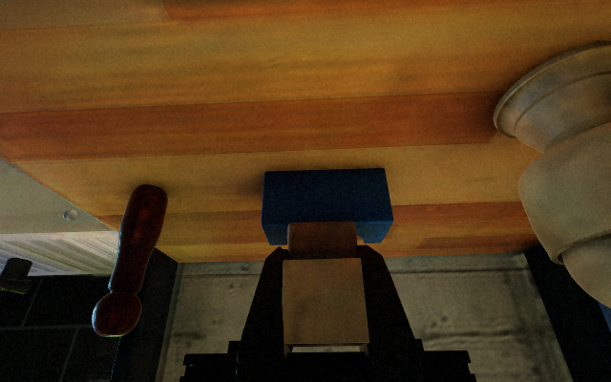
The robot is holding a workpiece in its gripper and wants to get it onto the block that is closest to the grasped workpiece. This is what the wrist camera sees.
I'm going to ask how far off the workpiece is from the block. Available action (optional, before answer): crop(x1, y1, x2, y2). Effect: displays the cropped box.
crop(240, 192, 430, 382)
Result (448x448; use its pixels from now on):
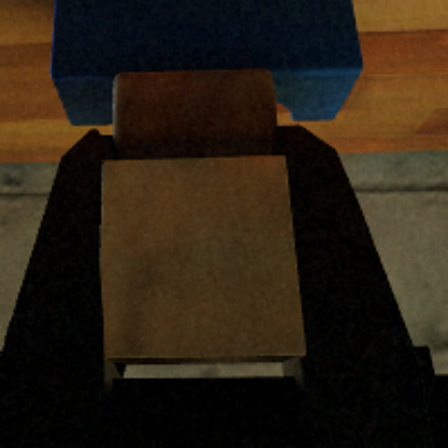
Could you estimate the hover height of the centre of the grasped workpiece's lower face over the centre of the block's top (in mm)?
5 mm
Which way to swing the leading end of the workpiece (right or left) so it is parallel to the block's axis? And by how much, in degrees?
Left, 0.3°
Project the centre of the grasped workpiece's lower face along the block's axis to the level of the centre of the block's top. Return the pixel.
(193, 150)
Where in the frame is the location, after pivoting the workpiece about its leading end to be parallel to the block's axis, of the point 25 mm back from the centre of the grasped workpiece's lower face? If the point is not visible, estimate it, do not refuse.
(201, 335)
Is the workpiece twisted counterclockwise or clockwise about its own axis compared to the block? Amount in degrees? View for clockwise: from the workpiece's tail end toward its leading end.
Counterclockwise, 1.3°
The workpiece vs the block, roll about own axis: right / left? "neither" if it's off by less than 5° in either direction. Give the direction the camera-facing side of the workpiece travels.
neither
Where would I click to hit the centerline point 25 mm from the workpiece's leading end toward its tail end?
(200, 335)
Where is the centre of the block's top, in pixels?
(195, 165)
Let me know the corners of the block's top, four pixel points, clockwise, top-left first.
(110, 145), (282, 140), (266, 183), (124, 187)
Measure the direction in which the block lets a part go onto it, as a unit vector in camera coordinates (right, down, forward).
[-0.02, -0.87, 0.49]
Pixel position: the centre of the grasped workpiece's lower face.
(194, 180)
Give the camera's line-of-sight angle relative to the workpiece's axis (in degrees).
75.3°
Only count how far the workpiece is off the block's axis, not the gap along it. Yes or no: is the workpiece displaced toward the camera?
Yes
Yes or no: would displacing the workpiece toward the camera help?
No
